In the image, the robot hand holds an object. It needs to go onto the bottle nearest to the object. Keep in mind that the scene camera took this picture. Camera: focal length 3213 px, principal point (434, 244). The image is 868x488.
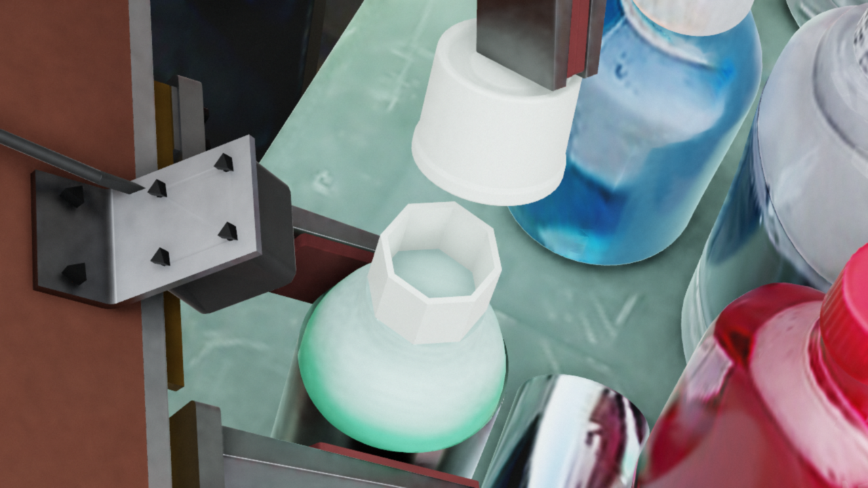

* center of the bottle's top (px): (441, 252)
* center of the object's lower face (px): (486, 163)
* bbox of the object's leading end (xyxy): [410, 117, 562, 210]
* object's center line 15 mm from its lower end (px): (500, 102)
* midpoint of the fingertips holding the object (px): (536, 58)
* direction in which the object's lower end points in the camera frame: [-0.17, 0.79, 0.60]
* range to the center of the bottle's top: 66.1 cm
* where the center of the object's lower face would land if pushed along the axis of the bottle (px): (466, 221)
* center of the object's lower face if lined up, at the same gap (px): (460, 194)

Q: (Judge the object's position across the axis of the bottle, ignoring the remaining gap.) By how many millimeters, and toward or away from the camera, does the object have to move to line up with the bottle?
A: 9 mm toward the camera.

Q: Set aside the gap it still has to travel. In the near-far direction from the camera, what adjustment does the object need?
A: Move it nearer the camera.

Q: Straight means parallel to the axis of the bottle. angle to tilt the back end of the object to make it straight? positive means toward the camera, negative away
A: +21°

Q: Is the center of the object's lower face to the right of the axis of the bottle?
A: yes

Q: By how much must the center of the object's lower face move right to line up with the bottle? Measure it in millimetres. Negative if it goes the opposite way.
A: -3
